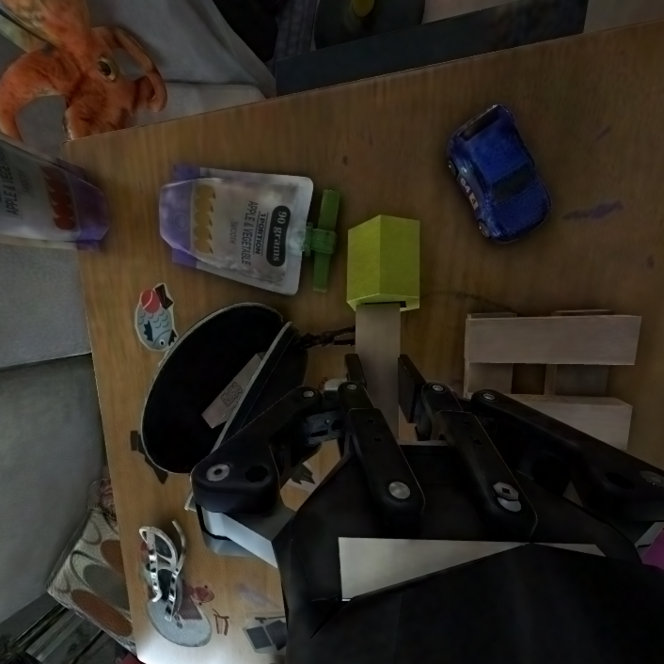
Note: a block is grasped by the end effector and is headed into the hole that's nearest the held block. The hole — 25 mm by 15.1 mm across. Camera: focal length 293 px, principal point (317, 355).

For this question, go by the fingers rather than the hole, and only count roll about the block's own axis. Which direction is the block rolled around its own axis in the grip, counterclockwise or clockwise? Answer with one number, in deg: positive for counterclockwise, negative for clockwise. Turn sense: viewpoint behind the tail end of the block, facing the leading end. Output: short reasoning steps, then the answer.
Across its leading end, its midline runs from (357, 307) to (400, 305)
Square in the fingers, that would run from (357, 306) to (399, 307)
So it's rolled about 16° counterclockwise
Answer: 16
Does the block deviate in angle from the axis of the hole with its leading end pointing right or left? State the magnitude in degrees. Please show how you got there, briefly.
Leading end at (378, 306)
50 mm back along its center line: (377, 393)
If it were straight, that would be at (377, 393)
The difference has a component of 0.1 px right
At about 1.8 px/mm, that's 0.1 / 1.8 = 0.1 mm
Its tail end leans asin(0.1 / 50) = 0° that way
Answer: 0 degrees
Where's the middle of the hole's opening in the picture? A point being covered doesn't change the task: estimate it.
(383, 305)
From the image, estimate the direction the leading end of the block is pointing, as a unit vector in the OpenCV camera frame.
[0.02, -1.00, 0.06]
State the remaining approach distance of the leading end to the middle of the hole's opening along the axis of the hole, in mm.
1.4 mm
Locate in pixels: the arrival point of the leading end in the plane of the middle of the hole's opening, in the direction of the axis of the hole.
(378, 304)
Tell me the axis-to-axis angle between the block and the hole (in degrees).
1 degree
